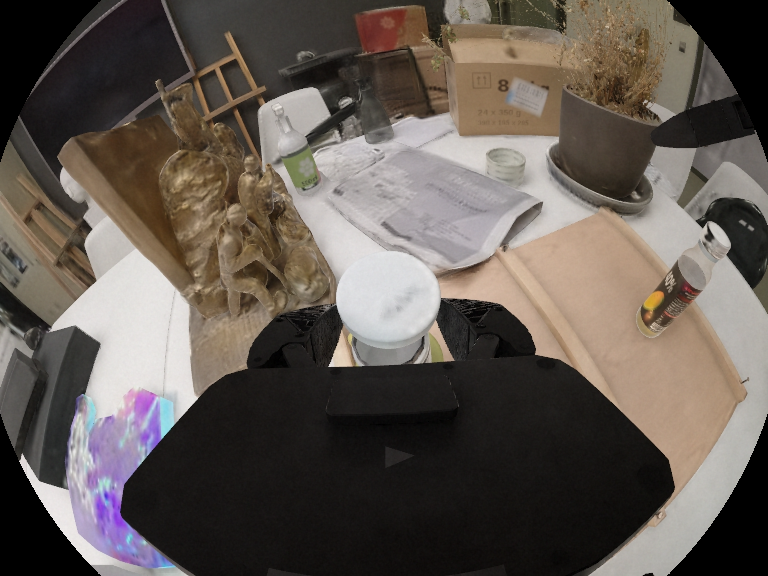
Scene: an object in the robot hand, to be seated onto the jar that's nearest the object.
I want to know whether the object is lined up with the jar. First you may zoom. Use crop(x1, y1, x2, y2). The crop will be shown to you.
crop(310, 230, 470, 390)
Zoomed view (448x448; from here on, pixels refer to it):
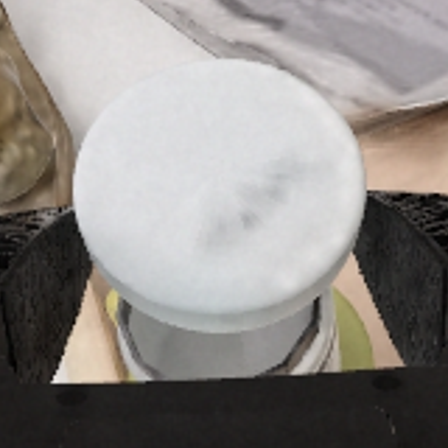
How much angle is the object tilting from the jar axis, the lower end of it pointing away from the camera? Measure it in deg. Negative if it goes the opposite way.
+7
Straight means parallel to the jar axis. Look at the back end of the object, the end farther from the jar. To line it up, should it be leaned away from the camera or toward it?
Away
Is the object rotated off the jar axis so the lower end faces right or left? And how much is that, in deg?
left, 7°
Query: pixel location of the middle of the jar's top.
(216, 295)
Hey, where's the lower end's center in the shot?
(220, 198)
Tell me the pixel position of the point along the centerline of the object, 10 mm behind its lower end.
(219, 174)
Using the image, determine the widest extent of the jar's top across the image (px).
209 px
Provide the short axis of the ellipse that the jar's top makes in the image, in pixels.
182 px
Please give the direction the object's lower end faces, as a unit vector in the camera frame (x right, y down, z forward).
[0.04, 0.51, 0.86]
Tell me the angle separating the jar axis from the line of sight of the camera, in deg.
28°
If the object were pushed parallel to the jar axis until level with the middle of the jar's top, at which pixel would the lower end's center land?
(247, 282)
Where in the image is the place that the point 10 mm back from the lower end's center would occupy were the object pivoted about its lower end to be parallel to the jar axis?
(211, 171)
